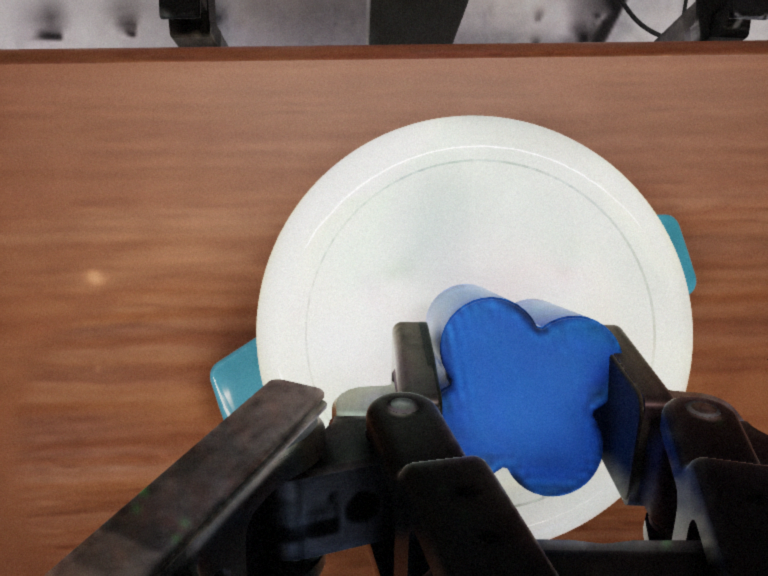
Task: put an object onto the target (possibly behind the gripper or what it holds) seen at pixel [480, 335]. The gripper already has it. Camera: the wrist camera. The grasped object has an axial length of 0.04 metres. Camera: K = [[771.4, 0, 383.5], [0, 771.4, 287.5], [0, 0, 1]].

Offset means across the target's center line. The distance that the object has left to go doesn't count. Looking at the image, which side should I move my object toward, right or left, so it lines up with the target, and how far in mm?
Left, 0.9 mm
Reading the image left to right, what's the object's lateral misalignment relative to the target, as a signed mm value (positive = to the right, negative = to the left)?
+0.9 mm
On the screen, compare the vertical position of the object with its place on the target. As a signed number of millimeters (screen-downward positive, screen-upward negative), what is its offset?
+6.5 mm
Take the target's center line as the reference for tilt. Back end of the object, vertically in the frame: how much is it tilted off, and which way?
4°, down
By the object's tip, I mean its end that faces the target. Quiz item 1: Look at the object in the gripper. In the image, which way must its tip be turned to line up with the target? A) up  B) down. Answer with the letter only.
B
